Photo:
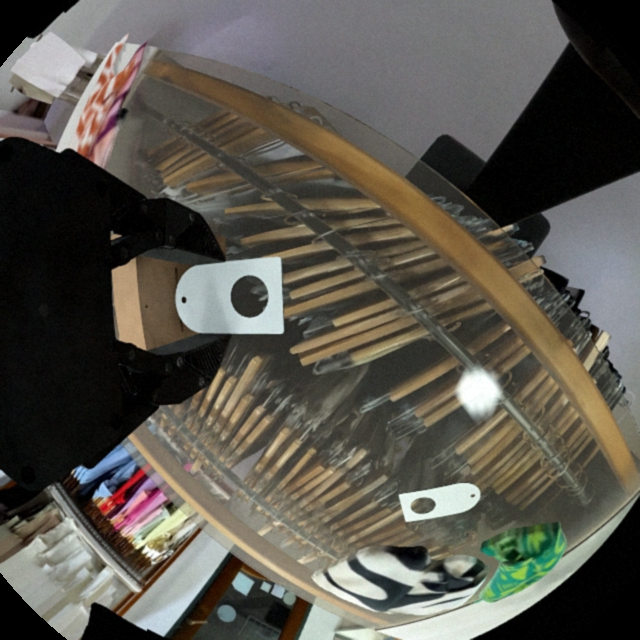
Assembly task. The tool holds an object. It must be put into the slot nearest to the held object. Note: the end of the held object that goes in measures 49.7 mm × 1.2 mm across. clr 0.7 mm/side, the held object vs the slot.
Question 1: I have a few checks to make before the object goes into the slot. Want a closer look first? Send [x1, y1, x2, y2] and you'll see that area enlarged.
[140, 170, 340, 370]
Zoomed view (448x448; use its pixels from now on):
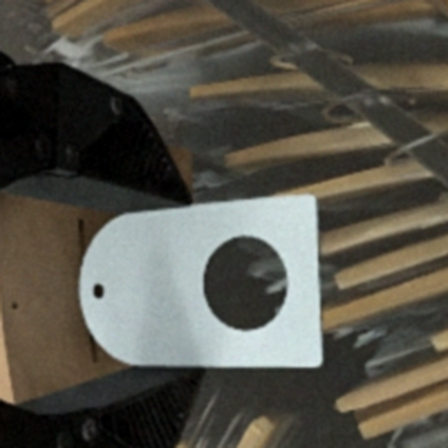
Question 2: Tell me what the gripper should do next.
Tilt the object's back end 5° toward the camera, pivoting on its leading end. Twist it 4° counterclockwise, as seen from its back end. Move the object 5 mm away from the camera. Then slide it straight in.
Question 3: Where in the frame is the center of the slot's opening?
(86, 292)
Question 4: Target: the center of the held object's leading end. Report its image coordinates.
(80, 292)
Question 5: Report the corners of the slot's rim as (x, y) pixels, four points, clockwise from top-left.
(77, 219), (82, 219), (98, 362), (93, 364)
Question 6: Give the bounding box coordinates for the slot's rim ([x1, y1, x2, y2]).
[77, 219, 98, 364]
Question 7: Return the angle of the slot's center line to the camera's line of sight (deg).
45°
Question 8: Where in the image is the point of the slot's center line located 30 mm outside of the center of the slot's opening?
(150, 287)
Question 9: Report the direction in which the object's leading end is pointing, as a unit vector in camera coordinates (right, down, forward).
[-0.98, 0.01, 0.20]
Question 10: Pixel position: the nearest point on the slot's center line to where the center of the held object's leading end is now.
(89, 291)
